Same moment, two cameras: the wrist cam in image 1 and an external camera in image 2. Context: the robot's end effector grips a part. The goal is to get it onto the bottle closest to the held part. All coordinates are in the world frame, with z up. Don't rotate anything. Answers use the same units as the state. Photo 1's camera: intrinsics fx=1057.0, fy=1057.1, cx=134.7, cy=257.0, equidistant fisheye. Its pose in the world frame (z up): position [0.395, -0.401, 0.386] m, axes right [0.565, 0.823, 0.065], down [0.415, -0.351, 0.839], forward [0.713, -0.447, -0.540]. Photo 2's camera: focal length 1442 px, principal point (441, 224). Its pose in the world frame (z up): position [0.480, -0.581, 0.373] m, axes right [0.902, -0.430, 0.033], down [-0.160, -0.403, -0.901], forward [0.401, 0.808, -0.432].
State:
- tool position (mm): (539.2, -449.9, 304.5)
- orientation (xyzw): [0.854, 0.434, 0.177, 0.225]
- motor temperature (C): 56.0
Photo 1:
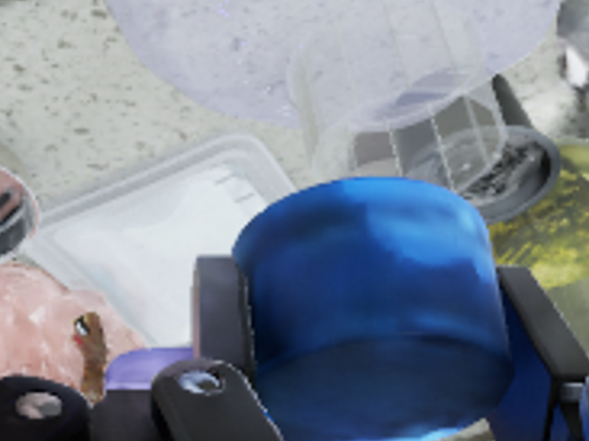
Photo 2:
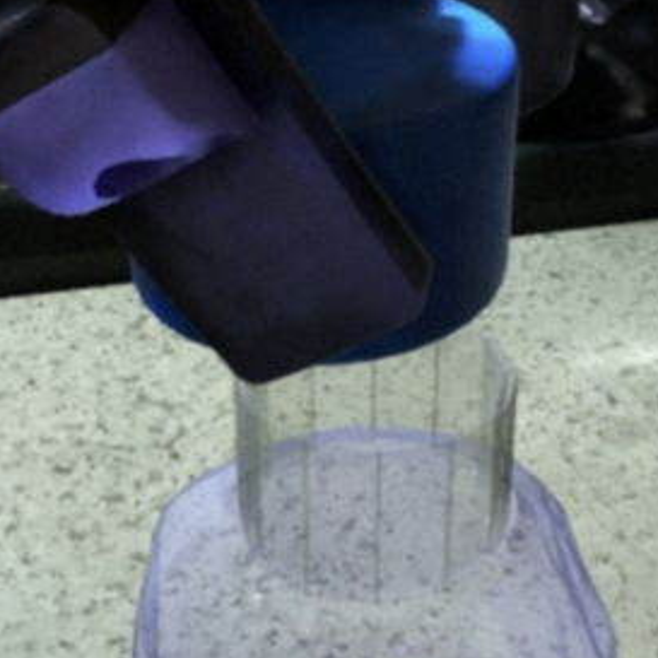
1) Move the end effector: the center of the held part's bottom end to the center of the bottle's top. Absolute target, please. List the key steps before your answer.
Now at (539.2, -449.9, 304.5)
Move by (11.3, 9.5, -22.1)
x: 539.2 + 11.3 = 550.5
y: -449.9 + 9.5 = -440.4
z: 304.5 - 22.1 = 282.4
Answer: (550.5, -440.4, 282.4)
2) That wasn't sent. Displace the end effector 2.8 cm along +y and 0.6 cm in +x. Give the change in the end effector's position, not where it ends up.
(6.0, 28.0, 0.0)
